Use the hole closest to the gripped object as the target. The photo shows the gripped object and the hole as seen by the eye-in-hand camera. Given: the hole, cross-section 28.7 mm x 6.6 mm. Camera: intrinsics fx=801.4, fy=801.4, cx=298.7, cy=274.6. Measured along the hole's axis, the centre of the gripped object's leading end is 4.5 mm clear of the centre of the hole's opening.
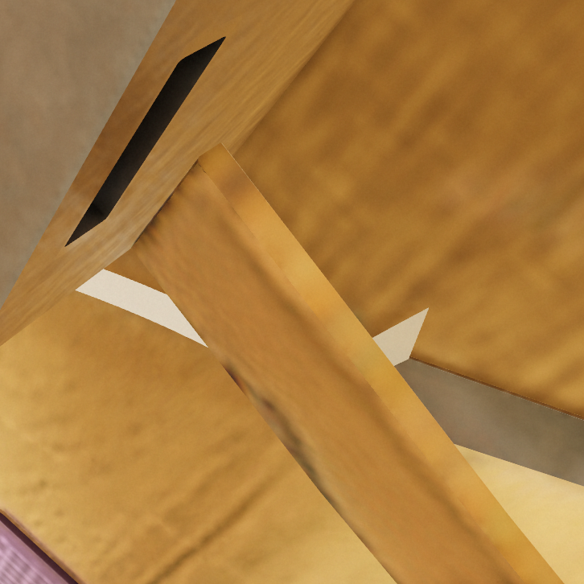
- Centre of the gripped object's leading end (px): [168, 199]
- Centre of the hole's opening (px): [136, 152]
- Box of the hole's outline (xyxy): [63, 34, 227, 248]
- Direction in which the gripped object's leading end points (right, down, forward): [-0.62, -0.78, -0.03]
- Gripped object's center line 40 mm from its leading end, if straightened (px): [453, 492]
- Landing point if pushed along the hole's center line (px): [135, 165]
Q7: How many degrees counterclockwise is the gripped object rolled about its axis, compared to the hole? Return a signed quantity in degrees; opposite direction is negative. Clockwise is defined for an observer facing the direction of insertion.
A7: +16
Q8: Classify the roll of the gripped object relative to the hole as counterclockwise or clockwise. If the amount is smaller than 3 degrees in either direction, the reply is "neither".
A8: Counterclockwise
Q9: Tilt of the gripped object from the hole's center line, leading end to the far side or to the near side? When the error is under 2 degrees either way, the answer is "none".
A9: none
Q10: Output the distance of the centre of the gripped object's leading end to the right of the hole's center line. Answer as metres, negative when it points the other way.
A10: -0.0009
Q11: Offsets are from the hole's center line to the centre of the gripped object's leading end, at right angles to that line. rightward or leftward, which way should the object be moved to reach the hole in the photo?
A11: rightward
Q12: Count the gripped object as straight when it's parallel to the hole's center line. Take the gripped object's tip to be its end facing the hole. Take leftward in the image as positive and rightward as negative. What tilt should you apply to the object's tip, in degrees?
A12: 6°
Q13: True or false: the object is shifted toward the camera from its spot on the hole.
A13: False
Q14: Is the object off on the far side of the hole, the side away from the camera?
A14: Yes
